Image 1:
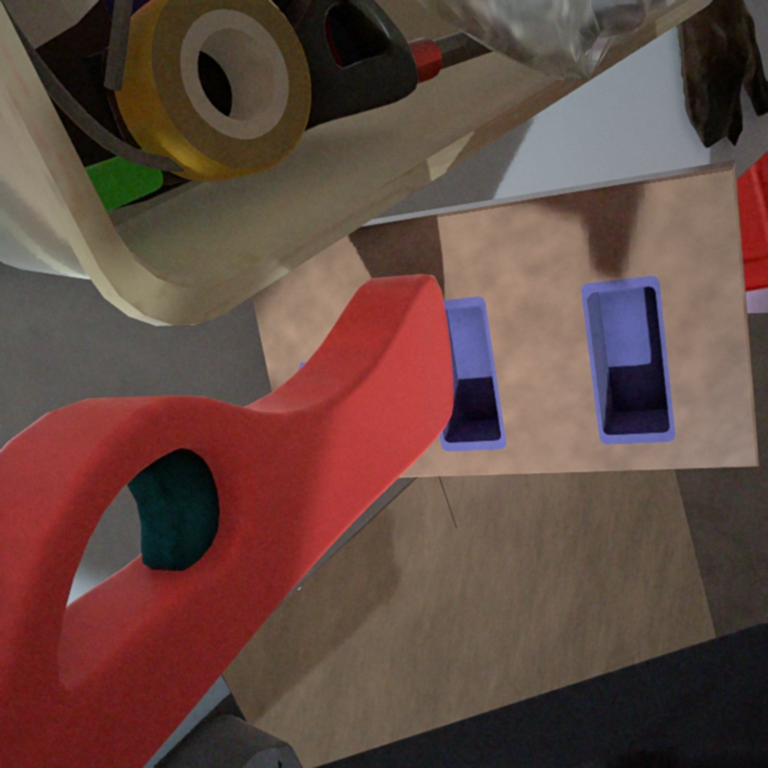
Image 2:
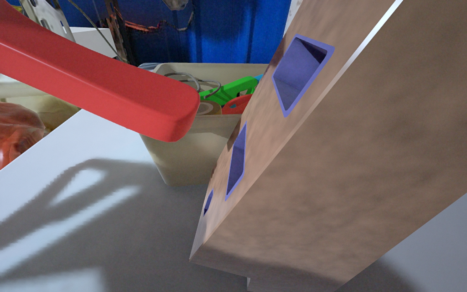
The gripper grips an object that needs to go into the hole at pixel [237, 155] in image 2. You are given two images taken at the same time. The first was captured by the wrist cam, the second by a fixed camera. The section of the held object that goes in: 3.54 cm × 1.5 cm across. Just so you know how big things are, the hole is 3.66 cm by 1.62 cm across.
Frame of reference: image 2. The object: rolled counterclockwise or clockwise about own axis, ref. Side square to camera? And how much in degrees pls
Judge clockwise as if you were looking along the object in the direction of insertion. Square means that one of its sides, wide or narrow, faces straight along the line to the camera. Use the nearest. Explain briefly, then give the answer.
Across its leading end, its midline runs from (190, 129) to (198, 106)
Square to the camera, that would run from (188, 131) to (199, 105)
So it's rolled about 35° clockwise
Answer: clockwise, 35°

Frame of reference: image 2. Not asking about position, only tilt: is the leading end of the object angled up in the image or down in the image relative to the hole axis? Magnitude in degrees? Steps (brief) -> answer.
Leading end at (194, 118)
50 mm back along its center line: (90, 72)
If it were straight, that would be at (91, 75)
The difference has a component of 1.6 px up in the image
At about 2.17 px/mm, that's 1.6 / 2.17 = 0.7 mm
Its rear end leans asin(0.7 / 50) = 1° that way, so its leading end points down in the image
Answer: down, 1°

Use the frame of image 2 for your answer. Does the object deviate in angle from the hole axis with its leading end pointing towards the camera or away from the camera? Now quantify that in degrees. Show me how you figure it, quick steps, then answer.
Leading end at (194, 118)
50 mm back along its center line: (90, 72)
If it were straight, that would be at (91, 75)
The difference has a component of 2.1 px towards the camera
At about 1.61 px/mm, that's 2.1 / 1.61 = 1.3 mm
Its rear end leans asin(1.3 / 50) = 1° that way, so its leading end points away from the camera
Answer: away, 1°

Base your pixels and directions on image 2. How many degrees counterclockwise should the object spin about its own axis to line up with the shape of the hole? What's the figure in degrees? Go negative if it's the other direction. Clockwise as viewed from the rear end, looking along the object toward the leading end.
3

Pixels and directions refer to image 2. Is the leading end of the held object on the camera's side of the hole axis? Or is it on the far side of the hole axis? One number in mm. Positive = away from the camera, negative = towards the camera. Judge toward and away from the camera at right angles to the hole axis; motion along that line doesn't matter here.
12.3

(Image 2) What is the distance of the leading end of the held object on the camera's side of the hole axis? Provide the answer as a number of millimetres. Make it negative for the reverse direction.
-12.3

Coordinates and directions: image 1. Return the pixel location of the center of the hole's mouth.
(462, 376)

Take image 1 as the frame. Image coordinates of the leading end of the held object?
(421, 343)

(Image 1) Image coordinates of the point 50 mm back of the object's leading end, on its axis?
(337, 408)

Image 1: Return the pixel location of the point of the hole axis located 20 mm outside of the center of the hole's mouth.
(439, 397)

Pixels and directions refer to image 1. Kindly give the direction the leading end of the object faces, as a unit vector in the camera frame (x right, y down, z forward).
[0.34, -0.28, 0.90]

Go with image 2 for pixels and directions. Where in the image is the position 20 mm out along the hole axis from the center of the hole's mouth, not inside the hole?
(197, 139)

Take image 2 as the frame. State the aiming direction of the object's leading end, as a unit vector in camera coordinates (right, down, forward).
[0.90, 0.39, 0.21]

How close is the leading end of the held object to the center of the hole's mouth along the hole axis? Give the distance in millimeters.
25.8 mm

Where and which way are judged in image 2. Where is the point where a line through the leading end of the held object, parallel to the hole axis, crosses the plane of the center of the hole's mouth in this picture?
(239, 137)

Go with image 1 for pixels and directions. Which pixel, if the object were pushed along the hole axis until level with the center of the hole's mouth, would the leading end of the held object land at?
(453, 320)
